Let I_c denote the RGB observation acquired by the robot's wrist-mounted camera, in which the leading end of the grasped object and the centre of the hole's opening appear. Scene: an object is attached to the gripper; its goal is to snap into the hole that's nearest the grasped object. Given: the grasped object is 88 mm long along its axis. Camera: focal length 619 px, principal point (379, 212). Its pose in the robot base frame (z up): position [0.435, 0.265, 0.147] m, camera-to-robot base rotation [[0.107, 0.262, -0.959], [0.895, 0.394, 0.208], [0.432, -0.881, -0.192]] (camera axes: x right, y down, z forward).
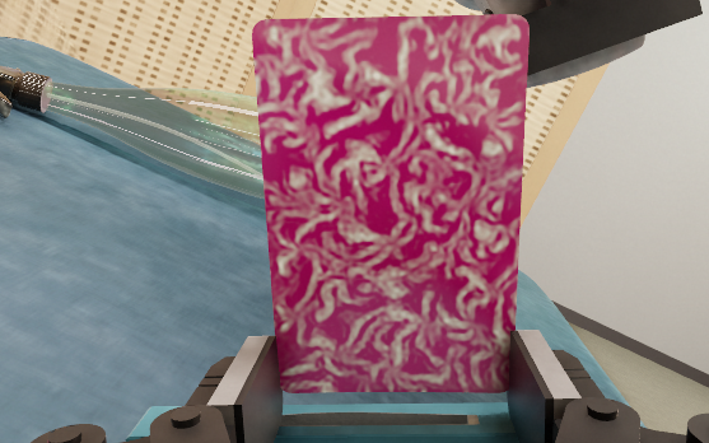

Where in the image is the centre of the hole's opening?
(341, 418)

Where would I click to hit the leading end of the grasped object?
(395, 392)

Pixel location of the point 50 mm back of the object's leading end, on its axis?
(392, 195)

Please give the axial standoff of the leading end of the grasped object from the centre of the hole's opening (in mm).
6.0 mm

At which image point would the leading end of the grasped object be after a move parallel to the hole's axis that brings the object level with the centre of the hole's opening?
(395, 414)

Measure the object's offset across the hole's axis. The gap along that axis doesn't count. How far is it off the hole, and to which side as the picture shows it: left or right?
13.5 mm to the right

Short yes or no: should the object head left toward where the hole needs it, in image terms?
Yes

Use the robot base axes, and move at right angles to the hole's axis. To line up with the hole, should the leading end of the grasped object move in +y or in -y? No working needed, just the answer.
-y

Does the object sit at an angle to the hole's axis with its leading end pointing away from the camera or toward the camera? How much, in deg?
Away, 5°

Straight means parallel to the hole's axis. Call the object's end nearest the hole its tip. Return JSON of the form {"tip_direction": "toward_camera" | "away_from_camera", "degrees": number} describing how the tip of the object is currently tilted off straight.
{"tip_direction": "away_from_camera", "degrees": 5}

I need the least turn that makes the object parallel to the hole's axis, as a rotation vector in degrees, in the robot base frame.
[0, -4, -2]

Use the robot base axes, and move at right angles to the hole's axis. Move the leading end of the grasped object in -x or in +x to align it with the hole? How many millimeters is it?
-x, 0.1 mm

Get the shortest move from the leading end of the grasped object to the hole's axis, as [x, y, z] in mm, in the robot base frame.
[-0.1, -12.0, -6.1]

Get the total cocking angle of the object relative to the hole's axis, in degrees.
5°
